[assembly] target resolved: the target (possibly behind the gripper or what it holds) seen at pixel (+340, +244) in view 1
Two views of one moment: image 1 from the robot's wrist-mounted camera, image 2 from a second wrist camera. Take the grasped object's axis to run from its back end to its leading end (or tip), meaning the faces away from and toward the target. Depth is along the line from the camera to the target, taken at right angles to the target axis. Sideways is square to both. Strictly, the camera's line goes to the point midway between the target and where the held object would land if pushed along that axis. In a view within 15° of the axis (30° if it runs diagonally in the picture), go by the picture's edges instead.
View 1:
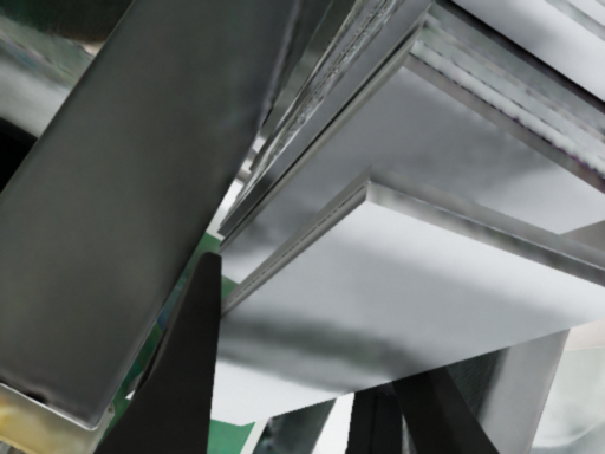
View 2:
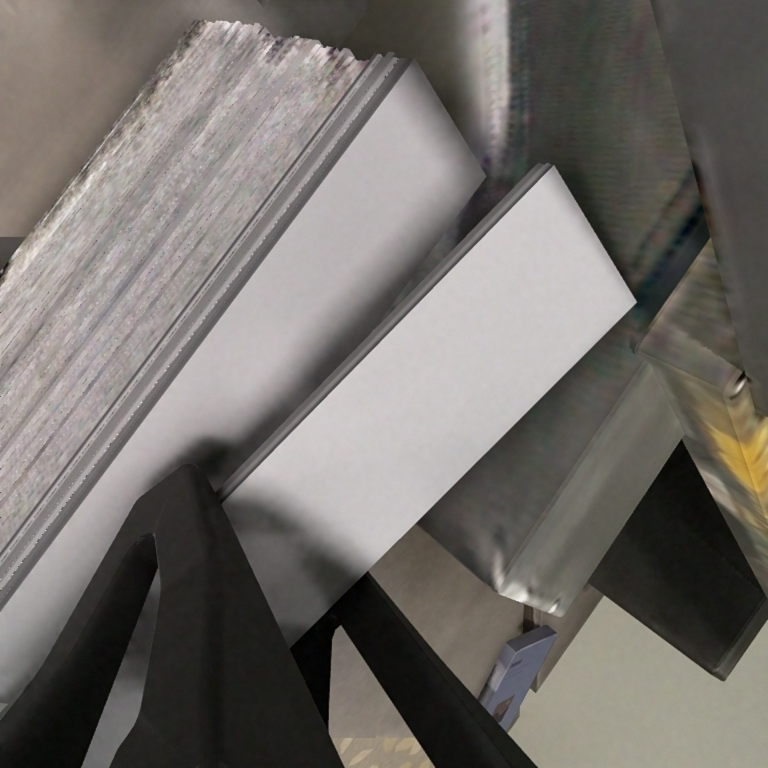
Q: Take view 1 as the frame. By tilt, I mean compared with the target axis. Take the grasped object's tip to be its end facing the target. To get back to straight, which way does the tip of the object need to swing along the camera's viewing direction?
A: Toward the camera
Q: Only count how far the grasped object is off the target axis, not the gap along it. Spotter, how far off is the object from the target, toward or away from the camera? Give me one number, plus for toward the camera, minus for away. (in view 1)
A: +2.7 mm
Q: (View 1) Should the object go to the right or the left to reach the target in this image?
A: The right
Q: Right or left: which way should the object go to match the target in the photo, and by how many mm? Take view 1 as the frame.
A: Right, 2.4 mm
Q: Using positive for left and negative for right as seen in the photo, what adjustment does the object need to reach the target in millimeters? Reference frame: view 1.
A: -2.4 mm
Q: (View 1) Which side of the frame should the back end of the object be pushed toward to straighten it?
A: Left
